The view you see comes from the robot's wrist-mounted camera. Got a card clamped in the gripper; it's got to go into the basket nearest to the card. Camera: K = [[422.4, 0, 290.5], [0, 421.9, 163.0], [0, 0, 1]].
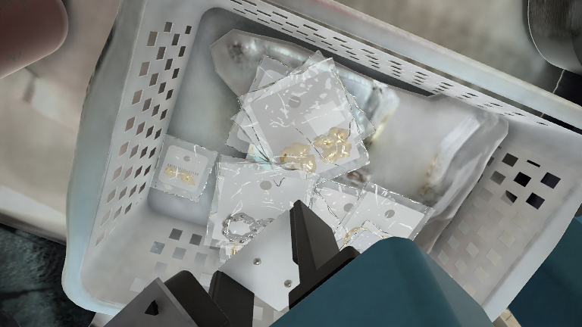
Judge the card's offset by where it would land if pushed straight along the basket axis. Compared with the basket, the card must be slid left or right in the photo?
Right
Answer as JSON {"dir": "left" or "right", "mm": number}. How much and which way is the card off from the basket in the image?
{"dir": "left", "mm": 29.1}
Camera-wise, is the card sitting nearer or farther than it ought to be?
farther
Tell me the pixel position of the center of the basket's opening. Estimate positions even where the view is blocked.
(332, 221)
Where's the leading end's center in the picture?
(282, 263)
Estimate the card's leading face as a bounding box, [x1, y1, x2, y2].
[217, 209, 346, 311]
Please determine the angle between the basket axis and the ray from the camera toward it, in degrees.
35.9°
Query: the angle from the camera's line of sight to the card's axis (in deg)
40.4°
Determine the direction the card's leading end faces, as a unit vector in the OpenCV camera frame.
[-0.08, -0.45, 0.89]
